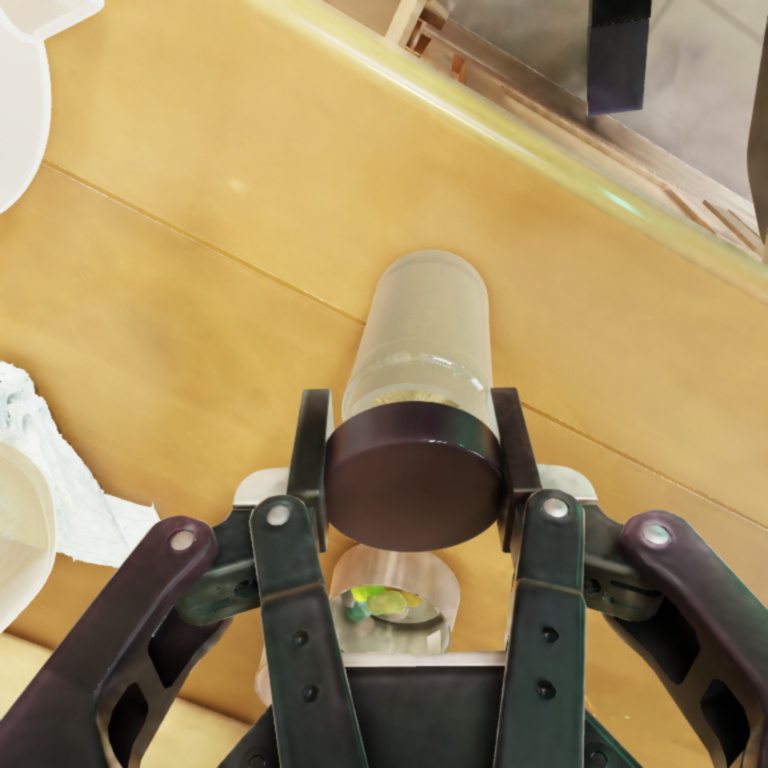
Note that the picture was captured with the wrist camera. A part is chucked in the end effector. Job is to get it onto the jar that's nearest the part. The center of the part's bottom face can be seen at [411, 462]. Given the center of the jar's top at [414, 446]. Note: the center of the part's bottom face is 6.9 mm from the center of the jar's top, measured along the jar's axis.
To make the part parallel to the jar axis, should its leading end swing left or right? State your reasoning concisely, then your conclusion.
Leading end at [411, 462]
10 mm back along its center line: [412, 496]
If it were straight, that would be at [408, 490]
The difference has a component of 5.2 px right
At about 4.28 px/mm, that's 5.2 / 4.28 = 1.2 mm
Its tail end leans asin(1.2 / 10) = 7° that way, so its leading end points left
Final answer: right

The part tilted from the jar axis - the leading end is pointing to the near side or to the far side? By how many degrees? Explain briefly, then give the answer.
Leading end at [411, 462]
10 mm back along its center line: [412, 496]
If it were straight, that would be at [408, 490]
The difference has a component of 5.7 px to the far side
At about 3.17 px/mm, that's 5.7 / 3.17 = 1.8 mm
Its tail end leans asin(1.8 / 10) = 10° that way, so its leading end points to the near side
Final answer: 10° to the near side

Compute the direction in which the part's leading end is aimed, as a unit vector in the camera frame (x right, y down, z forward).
[0.00, -0.69, 0.72]

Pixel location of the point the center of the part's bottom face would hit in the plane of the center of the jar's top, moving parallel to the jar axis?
[413, 445]
